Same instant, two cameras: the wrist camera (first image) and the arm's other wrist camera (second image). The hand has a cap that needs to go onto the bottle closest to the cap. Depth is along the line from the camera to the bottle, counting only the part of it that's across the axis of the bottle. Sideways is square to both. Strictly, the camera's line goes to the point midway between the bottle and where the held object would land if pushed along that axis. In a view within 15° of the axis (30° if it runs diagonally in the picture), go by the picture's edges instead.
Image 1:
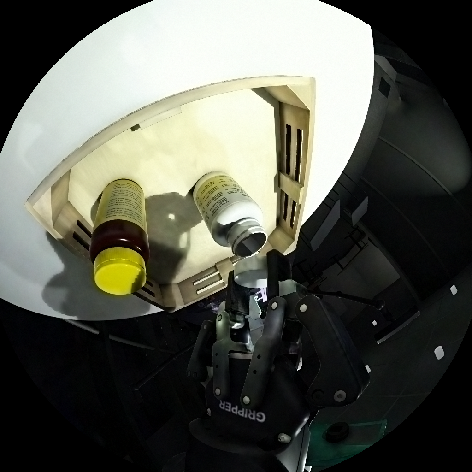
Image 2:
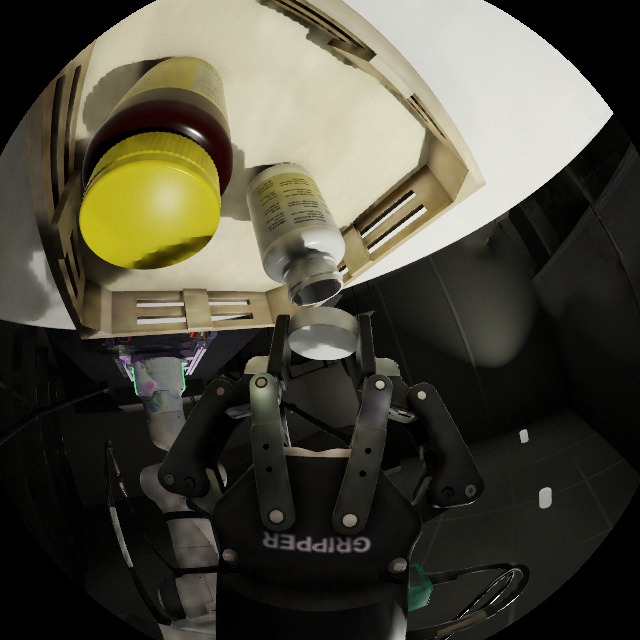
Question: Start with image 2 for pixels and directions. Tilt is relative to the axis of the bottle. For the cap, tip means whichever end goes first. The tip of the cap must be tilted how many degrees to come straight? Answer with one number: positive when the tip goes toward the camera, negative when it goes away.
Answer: +21.2°
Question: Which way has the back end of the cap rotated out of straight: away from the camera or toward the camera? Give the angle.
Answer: Toward the camera, 21.2°
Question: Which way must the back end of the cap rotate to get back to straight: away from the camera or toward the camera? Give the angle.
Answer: Away from the camera, 21.2°
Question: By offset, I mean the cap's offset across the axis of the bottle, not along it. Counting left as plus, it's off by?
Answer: 3.4 mm
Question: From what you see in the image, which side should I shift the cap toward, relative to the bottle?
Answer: The right
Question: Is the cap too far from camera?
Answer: No
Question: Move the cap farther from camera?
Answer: Yes
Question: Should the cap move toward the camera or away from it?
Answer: away
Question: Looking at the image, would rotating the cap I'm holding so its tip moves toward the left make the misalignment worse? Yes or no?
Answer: No
